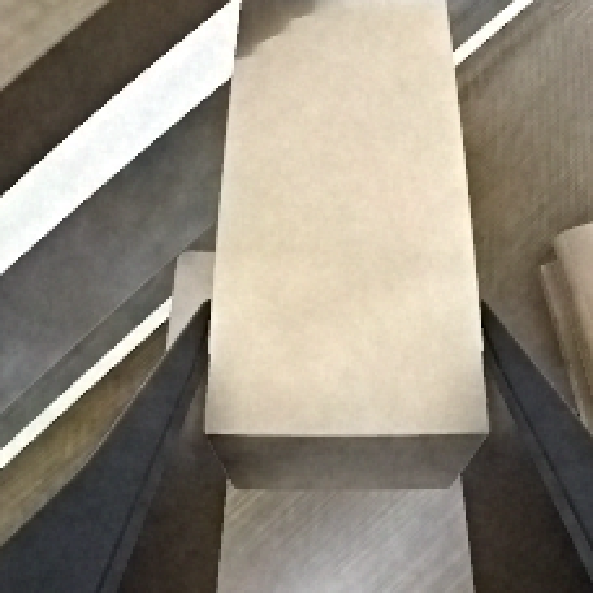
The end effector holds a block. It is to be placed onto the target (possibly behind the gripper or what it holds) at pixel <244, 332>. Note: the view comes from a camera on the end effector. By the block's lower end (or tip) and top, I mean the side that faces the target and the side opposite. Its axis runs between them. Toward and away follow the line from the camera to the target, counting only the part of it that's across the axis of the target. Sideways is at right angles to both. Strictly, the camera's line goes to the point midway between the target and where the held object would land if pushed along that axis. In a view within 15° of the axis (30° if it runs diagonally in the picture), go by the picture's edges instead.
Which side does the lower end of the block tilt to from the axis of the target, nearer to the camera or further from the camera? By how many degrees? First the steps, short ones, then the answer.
Lower end at (340, 284)
20 mm back along its center line: (343, 215)
If it were straight, that would be at (333, 237)
The difference has a component of 17.7 px further from the camera
At about 7.45 px/mm, that's 17.7 / 7.45 = 2.4 mm
Its top leans asin(2.4 / 20) = 7° that way, so its lower end points nearer to the camera
Answer: nearer, 7 degrees
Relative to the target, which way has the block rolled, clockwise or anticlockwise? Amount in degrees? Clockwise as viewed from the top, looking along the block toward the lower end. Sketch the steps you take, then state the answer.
Across its lower end, its midline runs from (243, 284) to (437, 284)
Matched to the target, that would run from (243, 279) to (437, 289)
So it's rolled about 3° anticlockwise
Answer: anticlockwise, 3 degrees
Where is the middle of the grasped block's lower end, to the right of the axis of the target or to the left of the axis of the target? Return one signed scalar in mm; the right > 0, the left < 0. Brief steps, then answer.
Lower end at (340, 284), target at (244, 332)
Gap along the axis ≈ 22.3 mm
Pushed straight on, it lands at (346, 322)
Its miss has a component of 98.6 px to the right
Scale that way ≈ 5.7 px/mm
Offset = 98.6 / 5.7 = 17.3 mm
Answer: 17.3
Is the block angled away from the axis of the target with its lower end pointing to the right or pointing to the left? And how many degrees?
left, 6 degrees
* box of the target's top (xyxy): [157, 247, 329, 424]
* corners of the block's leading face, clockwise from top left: (254, 119), (425, 120), (450, 489), (234, 490)
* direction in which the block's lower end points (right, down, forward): [-0.04, 0.52, 0.86]
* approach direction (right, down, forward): [0.02, 0.38, 0.92]
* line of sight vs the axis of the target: 17 degrees
